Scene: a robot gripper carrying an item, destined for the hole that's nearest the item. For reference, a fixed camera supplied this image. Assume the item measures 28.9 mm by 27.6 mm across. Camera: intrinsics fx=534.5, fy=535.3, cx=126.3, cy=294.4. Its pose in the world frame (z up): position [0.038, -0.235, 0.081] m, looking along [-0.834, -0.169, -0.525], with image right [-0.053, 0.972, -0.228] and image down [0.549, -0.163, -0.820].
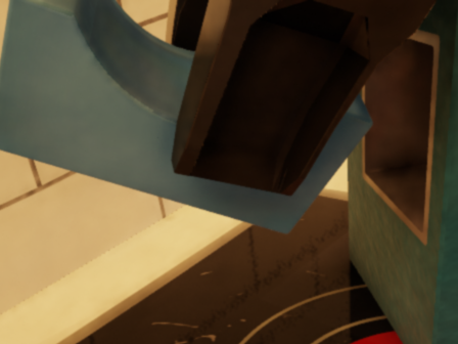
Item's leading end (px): (313, 141)
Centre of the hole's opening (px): (392, 123)
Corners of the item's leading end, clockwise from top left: (338, 45), (375, 123), (288, 236), (269, 153)
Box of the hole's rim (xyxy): [364, 24, 434, 234]
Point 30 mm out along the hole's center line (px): (240, 154)
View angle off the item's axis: 64 degrees
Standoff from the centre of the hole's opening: 15.3 mm
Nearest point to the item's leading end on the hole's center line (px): (313, 139)
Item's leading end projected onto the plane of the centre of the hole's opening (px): (392, 125)
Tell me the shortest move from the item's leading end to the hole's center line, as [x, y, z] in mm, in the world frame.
[-0.2, 0.0, 0.3]
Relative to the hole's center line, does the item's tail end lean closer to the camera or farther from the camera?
Closer
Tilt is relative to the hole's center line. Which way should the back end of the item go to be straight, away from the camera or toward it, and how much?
Away from the camera, 18 degrees.
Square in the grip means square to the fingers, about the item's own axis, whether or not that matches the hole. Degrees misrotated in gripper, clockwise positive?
+12°
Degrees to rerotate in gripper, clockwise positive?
-12°
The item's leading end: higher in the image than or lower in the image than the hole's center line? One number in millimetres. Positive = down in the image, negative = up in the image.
0.4
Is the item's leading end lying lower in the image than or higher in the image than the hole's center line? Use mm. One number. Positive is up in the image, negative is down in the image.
-0.4
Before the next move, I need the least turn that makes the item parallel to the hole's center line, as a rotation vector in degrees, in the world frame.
[31, 0, -6]
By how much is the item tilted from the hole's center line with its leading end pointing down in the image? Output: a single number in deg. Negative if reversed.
27
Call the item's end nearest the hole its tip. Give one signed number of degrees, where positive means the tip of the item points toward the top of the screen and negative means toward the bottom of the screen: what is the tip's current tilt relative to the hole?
-27
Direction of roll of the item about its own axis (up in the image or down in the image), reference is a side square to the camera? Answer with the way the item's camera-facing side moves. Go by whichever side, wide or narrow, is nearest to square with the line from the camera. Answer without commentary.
Down
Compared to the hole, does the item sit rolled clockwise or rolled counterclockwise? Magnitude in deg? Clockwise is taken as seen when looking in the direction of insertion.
18 degrees clockwise
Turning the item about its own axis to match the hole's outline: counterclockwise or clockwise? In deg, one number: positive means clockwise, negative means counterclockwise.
-18
